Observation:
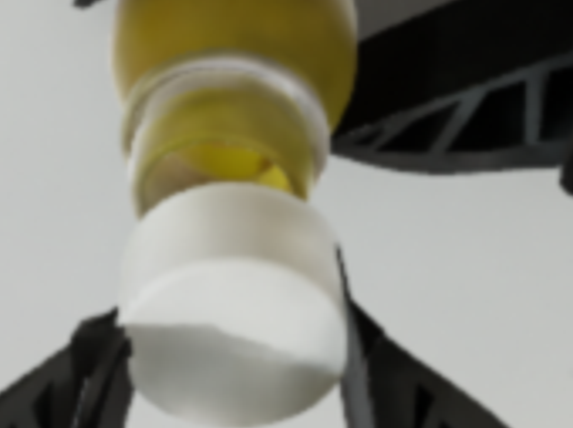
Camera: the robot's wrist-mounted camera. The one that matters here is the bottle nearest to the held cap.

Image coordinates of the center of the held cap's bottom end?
[235, 271]
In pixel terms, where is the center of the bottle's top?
[223, 210]
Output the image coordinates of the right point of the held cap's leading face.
[344, 277]
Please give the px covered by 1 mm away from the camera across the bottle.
5.2
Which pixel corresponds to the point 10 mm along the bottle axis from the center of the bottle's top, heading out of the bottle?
[218, 257]
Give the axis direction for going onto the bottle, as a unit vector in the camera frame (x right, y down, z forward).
[0.00, -0.73, 0.68]
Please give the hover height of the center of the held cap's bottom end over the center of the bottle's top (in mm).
9.7
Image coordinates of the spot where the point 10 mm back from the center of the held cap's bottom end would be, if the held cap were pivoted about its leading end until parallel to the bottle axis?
[231, 323]
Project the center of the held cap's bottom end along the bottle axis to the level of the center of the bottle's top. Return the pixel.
[238, 225]
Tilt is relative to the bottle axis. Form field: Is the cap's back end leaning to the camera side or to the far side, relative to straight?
The back end leans 5° to the camera side.
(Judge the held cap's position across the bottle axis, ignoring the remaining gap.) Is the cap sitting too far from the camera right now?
Yes
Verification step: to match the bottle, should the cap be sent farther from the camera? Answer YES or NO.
NO
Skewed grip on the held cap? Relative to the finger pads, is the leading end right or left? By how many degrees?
0°
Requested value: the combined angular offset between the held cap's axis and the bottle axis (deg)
5
